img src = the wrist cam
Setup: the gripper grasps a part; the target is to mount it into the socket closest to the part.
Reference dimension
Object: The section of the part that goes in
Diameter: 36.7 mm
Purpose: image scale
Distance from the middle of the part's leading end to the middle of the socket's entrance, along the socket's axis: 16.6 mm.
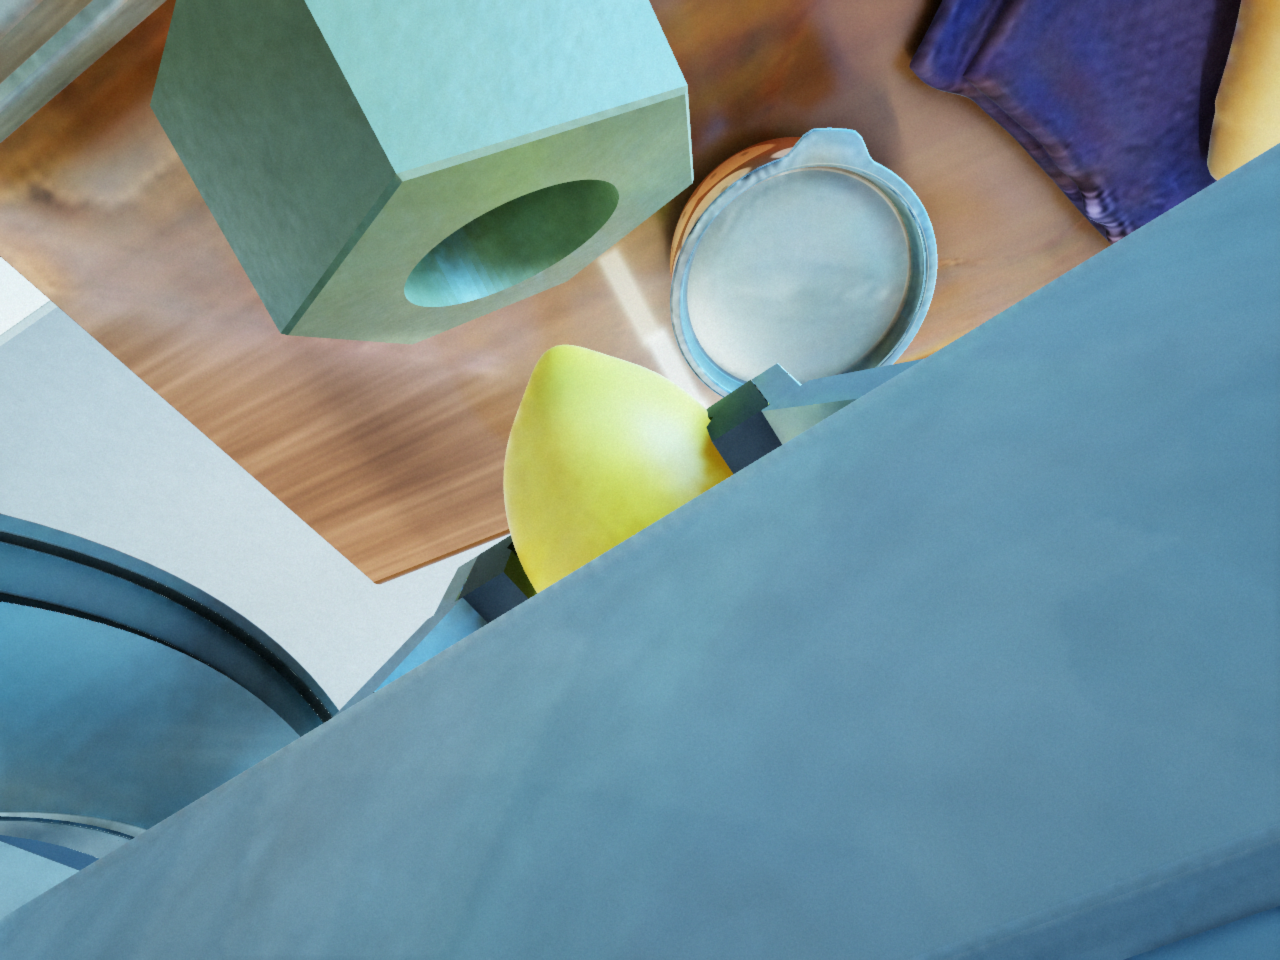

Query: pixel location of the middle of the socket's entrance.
(515, 250)
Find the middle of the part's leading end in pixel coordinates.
(552, 347)
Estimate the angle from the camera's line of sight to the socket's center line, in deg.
73 degrees
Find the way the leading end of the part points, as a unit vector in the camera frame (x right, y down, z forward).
[-0.44, -0.89, -0.08]
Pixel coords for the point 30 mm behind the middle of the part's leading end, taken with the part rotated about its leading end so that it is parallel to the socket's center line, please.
(633, 506)
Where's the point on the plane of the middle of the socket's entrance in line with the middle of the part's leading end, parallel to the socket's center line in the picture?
(504, 255)
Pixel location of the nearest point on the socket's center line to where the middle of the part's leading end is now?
(562, 342)
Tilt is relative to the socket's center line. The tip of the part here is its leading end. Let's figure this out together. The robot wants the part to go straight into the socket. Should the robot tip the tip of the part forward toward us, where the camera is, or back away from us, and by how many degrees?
Forward toward us, 2 degrees.
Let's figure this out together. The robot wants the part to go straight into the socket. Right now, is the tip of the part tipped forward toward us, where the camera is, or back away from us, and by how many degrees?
Back away from us, 2 degrees.
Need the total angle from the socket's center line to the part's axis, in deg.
2 degrees
